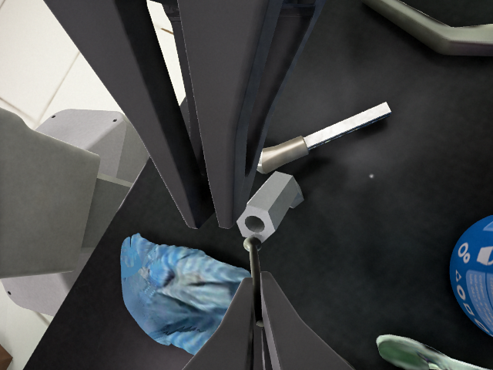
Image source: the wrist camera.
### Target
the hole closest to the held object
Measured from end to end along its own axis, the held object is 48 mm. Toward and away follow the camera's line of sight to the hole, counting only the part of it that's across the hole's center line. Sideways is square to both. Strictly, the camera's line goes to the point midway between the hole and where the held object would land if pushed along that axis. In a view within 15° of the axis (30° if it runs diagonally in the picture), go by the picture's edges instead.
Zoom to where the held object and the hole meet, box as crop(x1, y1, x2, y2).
crop(170, 180, 270, 280)
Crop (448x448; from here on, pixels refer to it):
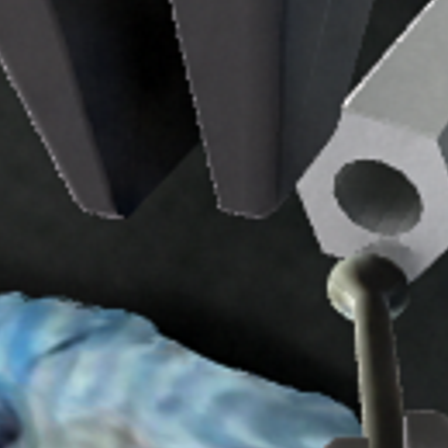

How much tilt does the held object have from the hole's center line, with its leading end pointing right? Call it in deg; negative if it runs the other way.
-17
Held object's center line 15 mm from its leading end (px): (372, 370)
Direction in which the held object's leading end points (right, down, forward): [0.00, -0.34, 0.94]
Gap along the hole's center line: 3 mm
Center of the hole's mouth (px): (377, 197)

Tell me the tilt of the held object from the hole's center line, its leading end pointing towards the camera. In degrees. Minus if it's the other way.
-14

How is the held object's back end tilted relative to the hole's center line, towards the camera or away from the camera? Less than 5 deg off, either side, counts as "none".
Towards
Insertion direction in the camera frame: [0.36, -0.37, 0.85]

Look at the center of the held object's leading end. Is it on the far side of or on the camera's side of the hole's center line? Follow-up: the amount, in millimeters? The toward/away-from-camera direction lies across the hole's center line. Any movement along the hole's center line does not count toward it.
7 mm to the far side
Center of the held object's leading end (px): (369, 283)
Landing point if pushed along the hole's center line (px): (378, 269)
